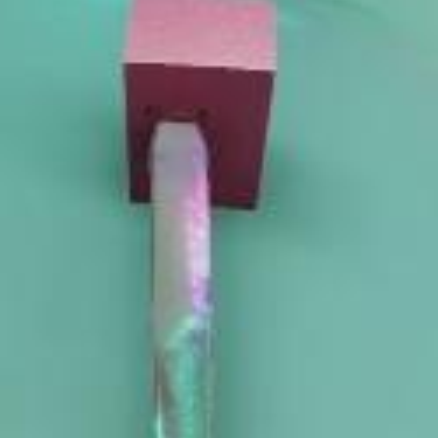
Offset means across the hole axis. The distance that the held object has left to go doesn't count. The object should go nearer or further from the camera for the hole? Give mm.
Nearer, 2.0 mm.

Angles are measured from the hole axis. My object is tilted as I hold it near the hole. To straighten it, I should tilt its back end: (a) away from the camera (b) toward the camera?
b

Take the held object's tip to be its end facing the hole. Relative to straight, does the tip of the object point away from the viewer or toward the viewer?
toward

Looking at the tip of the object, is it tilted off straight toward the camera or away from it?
Toward

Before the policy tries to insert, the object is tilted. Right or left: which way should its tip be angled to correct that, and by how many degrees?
Right, 5 degrees

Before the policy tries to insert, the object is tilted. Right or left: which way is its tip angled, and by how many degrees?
Left, 5 degrees
